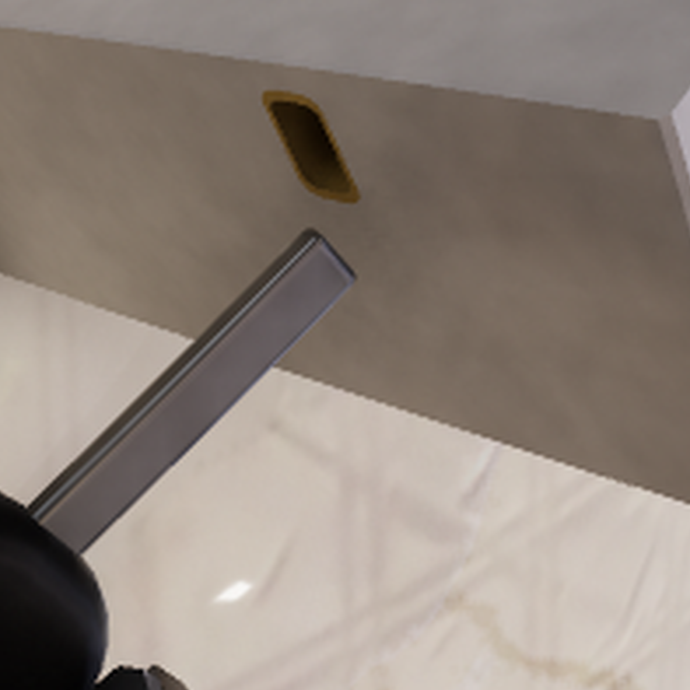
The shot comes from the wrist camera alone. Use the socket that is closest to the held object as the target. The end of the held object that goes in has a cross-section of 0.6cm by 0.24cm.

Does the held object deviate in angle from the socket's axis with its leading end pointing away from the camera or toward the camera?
toward

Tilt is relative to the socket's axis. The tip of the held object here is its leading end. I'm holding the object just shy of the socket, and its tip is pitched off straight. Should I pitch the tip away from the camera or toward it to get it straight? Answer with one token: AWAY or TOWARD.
AWAY

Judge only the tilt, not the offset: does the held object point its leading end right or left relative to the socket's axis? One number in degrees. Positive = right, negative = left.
1

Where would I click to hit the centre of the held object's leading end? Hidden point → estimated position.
(335,250)

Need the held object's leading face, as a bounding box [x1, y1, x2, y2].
[309, 224, 360, 277]

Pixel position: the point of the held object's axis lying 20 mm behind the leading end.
(148,439)

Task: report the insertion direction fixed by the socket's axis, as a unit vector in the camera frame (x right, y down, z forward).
[0.67, -0.63, 0.40]

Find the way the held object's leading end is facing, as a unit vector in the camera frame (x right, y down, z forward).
[0.71, -0.71, 0.03]

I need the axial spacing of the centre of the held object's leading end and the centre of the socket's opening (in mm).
5.3

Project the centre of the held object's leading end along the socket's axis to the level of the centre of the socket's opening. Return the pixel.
(375,206)
